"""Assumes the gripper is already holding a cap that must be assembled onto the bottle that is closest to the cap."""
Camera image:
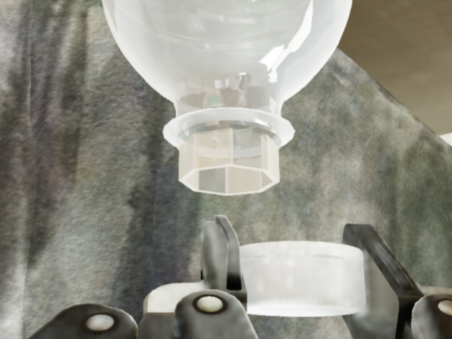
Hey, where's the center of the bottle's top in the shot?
(229, 181)

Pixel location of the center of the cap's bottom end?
(294, 252)

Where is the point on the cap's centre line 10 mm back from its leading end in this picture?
(296, 300)

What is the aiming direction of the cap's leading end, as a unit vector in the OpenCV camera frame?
[0.02, -0.93, 0.37]

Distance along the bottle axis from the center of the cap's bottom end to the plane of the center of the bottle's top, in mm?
17.4 mm

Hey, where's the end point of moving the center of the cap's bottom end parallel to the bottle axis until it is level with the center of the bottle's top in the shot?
(291, 176)

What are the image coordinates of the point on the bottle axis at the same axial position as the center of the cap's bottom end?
(230, 256)

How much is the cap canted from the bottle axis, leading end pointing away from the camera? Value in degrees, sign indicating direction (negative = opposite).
-3

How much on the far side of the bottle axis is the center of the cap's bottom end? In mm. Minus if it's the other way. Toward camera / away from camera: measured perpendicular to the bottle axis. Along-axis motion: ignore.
-2.9

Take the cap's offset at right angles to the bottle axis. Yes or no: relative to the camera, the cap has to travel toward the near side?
No

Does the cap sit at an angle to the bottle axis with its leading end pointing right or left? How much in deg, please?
0°

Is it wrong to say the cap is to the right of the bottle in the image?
No

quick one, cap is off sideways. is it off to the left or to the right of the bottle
to the right
